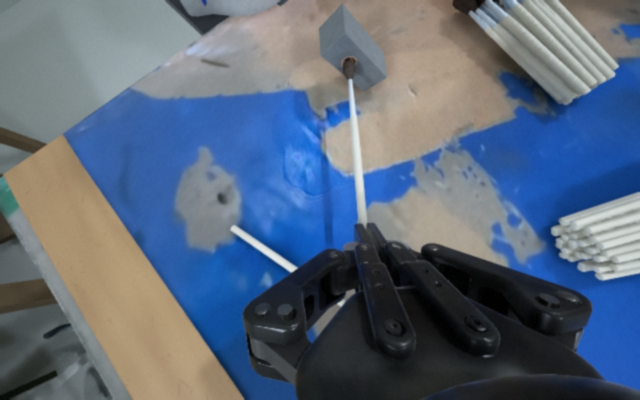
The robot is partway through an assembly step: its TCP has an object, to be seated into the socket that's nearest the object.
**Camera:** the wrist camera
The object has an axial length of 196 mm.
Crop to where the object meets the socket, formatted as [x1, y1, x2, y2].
[300, 30, 400, 130]
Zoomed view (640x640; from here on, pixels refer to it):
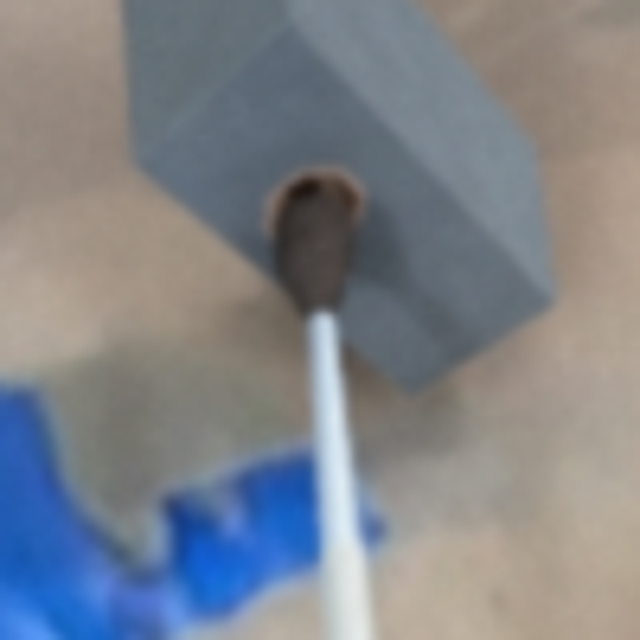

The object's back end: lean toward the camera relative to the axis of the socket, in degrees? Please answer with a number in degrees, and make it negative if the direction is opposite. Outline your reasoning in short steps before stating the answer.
If it were straight, the object would be seen about 45° from end-on
It's seen about 45° from end-on
Its back end leans 45 - 45 = 0°
Answer: 0

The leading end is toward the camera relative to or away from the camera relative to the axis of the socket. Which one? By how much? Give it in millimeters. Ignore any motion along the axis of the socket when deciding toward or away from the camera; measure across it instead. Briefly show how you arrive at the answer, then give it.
Leading end at (310, 206), socket at (314, 212)
Gap along the axis ≈ 2.5 mm
Pushed straight in, it lands at (309, 193)
Its miss has a component of 19.8 px toward the camera
Scale that way ≈ 5.55 px/mm
Offset = 19.8 / 5.55 = 3.6 mm
Answer: 3.6 mm toward

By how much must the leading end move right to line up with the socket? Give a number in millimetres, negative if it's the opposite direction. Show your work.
Leading end at (310, 206), socket at (314, 212)
Gap along the axis ≈ 2.5 mm
Pushed straight in, it lands at (309, 193)
Its miss has a component of 3.2 px left
Scale that way ≈ 6.83 px/mm
Offset = 3.2 / 6.83 = 0.5 mm
Answer: 0.5
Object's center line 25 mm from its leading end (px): (323, 351)
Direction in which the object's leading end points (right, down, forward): [-0.05, -0.98, 0.21]
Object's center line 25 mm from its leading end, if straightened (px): (324, 351)
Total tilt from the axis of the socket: 0°
